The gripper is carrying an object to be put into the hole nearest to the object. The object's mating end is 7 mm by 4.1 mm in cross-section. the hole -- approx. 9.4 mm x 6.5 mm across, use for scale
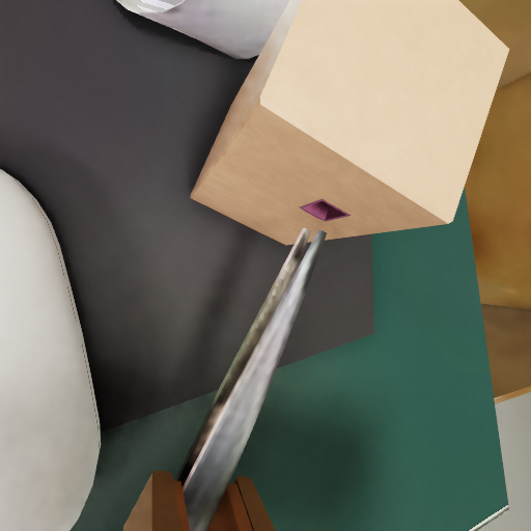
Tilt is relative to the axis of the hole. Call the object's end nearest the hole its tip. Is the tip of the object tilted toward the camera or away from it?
toward
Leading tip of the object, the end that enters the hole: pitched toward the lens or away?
Toward the lens
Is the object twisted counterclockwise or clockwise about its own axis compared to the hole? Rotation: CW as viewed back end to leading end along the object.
Clockwise
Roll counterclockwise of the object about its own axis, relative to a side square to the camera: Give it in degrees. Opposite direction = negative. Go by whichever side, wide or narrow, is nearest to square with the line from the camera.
-35
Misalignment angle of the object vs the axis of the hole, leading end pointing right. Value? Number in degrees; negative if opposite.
3
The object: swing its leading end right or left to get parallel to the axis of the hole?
Left
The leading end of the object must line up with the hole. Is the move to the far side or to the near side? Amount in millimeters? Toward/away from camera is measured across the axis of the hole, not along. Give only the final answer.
Far side, 0.5 mm
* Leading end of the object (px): (314, 230)
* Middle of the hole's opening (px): (323, 211)
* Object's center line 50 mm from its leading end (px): (220, 439)
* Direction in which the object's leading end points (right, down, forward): [0.41, -0.91, 0.02]
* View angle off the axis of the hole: 70 degrees
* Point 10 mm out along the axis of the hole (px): (307, 252)
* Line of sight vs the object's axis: 80 degrees
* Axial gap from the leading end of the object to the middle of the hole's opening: 4.9 mm
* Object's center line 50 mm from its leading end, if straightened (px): (226, 455)
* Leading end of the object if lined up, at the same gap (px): (315, 231)
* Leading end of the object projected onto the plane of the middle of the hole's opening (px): (322, 210)
